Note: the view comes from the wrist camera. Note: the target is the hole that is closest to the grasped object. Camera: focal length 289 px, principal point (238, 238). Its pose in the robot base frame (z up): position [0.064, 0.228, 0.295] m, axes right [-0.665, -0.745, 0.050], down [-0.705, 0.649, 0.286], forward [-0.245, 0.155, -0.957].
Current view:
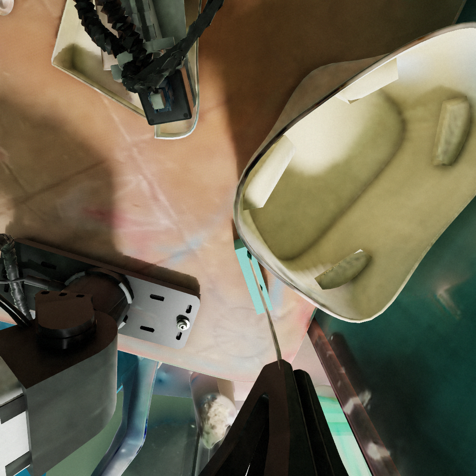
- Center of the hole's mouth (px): (249, 255)
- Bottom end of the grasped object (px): (250, 260)
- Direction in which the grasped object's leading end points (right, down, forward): [-0.06, -0.26, 0.96]
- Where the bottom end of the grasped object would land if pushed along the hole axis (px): (247, 250)
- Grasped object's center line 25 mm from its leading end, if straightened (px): (252, 272)

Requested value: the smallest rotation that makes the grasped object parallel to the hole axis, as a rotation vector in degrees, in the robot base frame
[-1, -1, 0]

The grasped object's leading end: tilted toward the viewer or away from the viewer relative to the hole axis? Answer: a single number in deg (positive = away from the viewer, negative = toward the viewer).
1

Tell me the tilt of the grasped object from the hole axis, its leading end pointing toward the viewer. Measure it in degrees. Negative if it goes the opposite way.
-1

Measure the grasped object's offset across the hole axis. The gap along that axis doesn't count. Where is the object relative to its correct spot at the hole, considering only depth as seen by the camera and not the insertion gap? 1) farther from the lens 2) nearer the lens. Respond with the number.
2

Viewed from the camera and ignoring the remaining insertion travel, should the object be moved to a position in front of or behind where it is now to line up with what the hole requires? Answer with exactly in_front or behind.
behind

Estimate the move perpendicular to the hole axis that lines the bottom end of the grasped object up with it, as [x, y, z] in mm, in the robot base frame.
[-4.6, 1.8, 0.0]

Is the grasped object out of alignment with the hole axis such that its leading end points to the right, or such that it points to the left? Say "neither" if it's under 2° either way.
neither

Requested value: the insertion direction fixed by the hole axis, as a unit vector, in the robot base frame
[0.00, 0.00, -1.00]

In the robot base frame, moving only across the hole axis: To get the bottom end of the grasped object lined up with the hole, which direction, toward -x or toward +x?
-x
